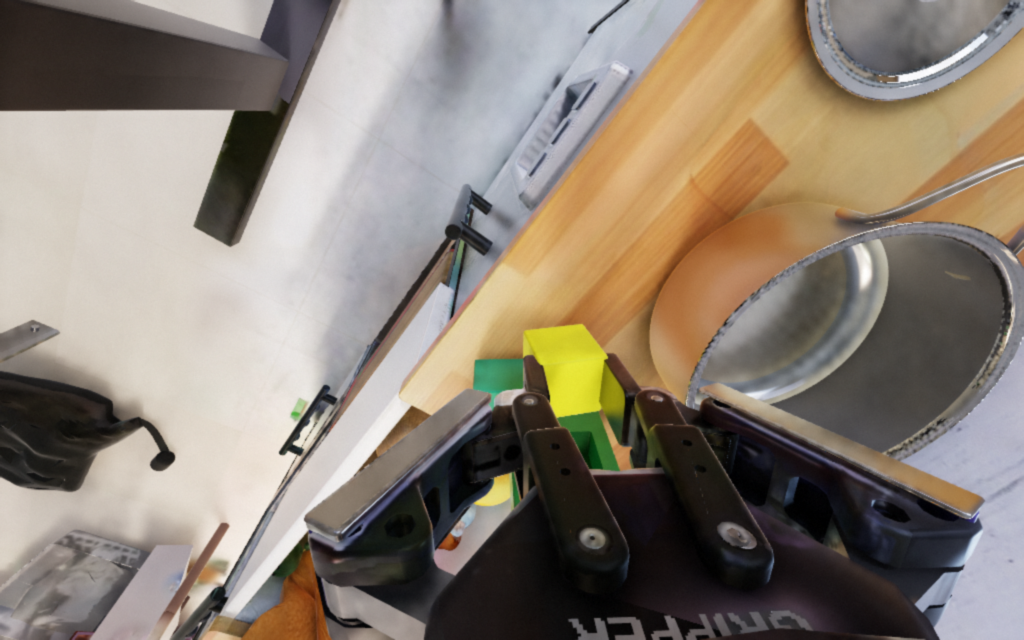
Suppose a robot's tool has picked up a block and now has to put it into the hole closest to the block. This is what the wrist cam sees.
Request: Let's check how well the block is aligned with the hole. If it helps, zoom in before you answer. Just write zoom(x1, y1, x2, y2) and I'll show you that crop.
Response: zoom(430, 250, 700, 520)
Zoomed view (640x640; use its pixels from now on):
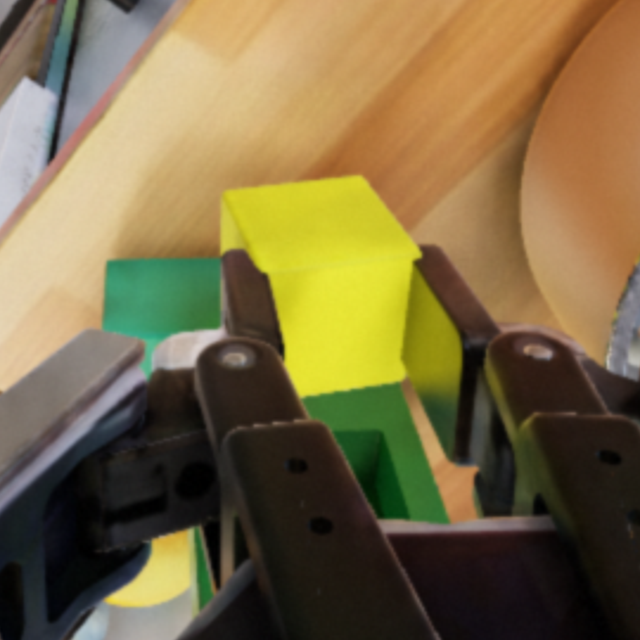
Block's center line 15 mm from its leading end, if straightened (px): [314, 282]
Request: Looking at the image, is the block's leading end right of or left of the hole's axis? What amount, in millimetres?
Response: Left, 7.7 mm
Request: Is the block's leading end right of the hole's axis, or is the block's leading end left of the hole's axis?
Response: Left
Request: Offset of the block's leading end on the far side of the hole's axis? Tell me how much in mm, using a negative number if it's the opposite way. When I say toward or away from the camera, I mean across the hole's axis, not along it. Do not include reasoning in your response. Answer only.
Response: -6.4
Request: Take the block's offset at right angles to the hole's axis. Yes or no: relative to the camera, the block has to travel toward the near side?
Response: No
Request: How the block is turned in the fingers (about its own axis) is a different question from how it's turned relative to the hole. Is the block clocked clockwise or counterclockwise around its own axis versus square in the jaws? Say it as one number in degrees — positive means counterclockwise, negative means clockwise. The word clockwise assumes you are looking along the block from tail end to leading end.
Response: 10.7
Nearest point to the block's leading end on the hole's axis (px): [348, 330]
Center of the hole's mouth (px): [330, 480]
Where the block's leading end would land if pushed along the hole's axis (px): [293, 496]
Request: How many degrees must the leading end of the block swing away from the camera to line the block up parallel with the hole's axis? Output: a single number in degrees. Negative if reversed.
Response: -0.3
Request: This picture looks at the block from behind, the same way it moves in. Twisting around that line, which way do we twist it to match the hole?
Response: Clockwise.
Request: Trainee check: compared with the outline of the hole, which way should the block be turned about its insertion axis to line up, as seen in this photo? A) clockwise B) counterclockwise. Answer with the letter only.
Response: A
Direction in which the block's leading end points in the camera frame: [0.00, 0.88, 0.47]
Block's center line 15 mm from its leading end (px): [312, 282]
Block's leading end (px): [308, 344]
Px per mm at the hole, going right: 4.5
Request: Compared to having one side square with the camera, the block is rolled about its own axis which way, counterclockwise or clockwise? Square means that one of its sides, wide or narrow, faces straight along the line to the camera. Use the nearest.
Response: Counterclockwise
